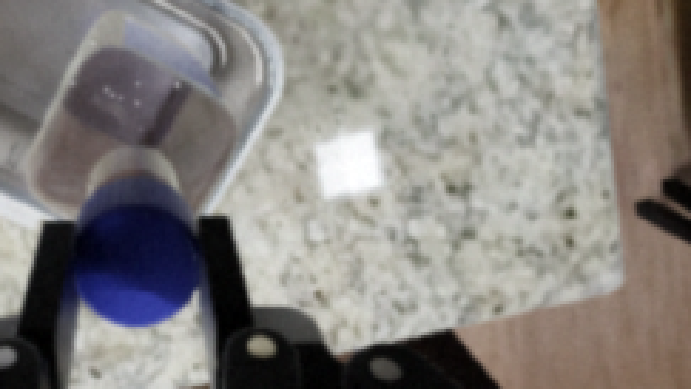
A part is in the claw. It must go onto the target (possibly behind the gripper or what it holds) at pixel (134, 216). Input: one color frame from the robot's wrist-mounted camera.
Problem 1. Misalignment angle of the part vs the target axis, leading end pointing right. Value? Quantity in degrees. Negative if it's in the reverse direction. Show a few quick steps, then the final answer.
Leading end at (136, 235)
10 mm back along its center line: (136, 255)
If it were straight, that would be at (136, 254)
The difference has a component of 0.6 px left
At about 4.29 px/mm, that's 0.6 / 4.29 = 0.1 mm
Its back end leans asin(0.1 / 10) = 1° that way, so its leading end points right
So: 1
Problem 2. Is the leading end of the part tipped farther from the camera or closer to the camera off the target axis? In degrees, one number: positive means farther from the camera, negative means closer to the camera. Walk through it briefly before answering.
If it were straight, the part would be seen about 26° from end-on
It's seen about 26° from end-on
Its back end leans 26 - 26 = 0°
So: 0
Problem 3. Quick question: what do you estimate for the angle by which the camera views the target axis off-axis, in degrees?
24
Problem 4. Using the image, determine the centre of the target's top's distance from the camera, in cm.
17.2 cm
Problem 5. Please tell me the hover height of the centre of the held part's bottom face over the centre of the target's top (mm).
6.6
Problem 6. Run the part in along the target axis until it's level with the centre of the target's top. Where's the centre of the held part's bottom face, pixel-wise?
(135, 224)
